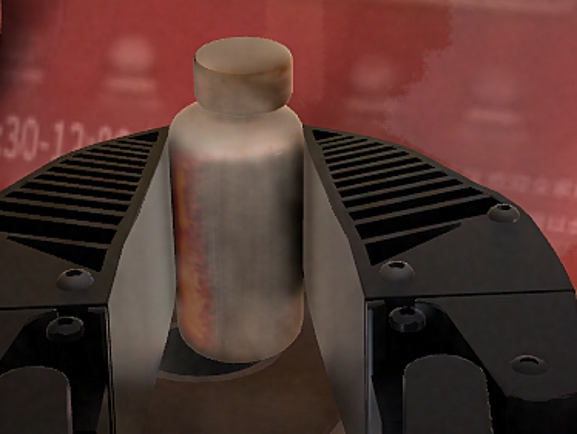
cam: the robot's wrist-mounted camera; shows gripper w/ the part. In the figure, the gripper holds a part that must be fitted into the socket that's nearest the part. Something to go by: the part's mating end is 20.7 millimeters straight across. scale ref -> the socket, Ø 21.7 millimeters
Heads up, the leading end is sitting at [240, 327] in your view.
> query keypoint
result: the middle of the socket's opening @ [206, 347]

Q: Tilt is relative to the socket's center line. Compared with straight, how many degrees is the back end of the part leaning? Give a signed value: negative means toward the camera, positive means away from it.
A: -14.4°
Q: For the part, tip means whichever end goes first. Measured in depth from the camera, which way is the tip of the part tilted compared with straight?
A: Away from the camera
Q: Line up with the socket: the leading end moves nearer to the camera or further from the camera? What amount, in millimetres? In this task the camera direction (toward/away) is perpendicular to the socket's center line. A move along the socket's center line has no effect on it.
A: 5.2 mm further
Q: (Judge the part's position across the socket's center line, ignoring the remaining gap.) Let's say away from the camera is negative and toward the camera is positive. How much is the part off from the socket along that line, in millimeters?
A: +5.2 mm
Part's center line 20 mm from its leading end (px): [238, 222]
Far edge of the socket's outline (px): [207, 322]
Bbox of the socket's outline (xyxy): [142, 322, 270, 376]
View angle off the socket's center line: 66.5°
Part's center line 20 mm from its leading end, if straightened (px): [238, 209]
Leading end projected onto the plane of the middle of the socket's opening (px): [241, 359]
